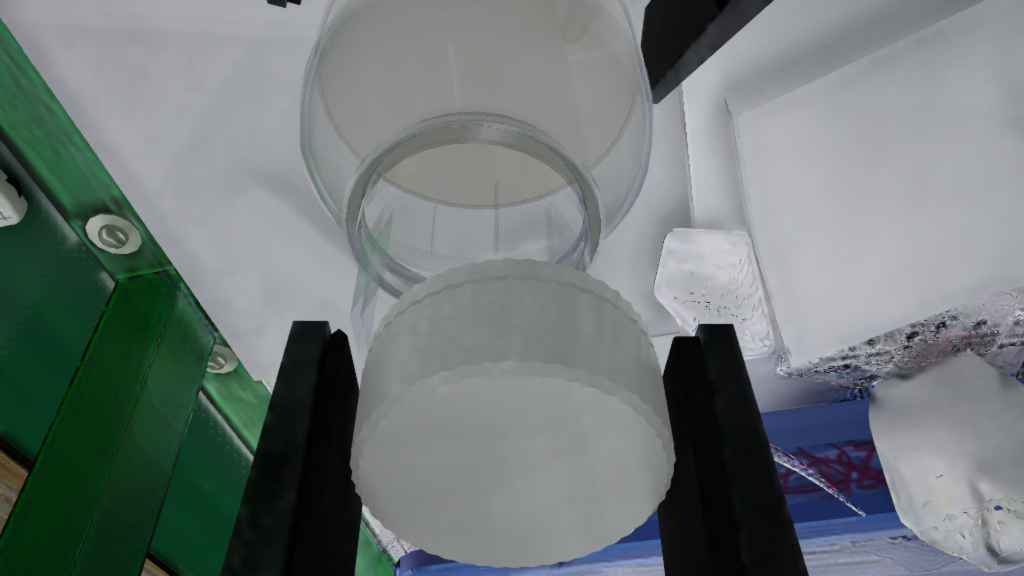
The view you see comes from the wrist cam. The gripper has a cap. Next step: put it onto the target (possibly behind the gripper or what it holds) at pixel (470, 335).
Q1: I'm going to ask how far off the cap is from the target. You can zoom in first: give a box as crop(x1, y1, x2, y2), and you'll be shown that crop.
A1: crop(250, 16, 810, 576)
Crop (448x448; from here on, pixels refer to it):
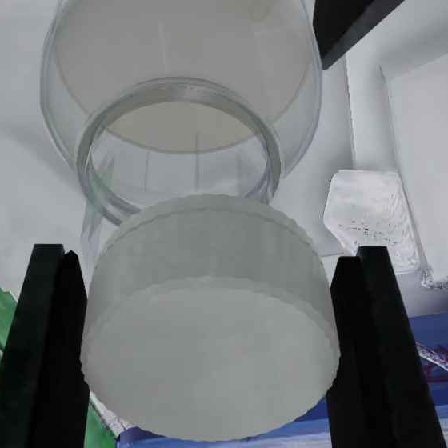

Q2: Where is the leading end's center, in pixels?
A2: (209, 283)

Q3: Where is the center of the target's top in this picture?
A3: (176, 255)

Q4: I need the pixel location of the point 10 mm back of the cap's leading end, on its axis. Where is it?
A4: (209, 328)

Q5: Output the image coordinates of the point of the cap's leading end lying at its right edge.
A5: (323, 284)

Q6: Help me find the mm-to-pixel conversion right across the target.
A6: 5.8

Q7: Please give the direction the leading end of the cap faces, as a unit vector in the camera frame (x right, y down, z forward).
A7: [-0.01, -0.64, 0.77]

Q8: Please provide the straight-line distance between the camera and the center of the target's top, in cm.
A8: 11.7 cm

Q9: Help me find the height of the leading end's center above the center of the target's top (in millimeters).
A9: 6

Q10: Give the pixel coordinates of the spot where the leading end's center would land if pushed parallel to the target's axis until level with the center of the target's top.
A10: (208, 256)

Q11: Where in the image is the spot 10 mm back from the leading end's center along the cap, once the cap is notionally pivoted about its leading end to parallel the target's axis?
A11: (209, 332)

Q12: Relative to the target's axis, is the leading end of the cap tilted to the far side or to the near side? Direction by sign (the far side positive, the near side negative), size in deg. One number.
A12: 5

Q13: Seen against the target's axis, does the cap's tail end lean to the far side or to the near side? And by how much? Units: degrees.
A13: 5 degrees to the near side

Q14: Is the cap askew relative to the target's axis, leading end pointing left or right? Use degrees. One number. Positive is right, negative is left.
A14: 0

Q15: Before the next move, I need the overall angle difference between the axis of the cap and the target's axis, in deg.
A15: 5
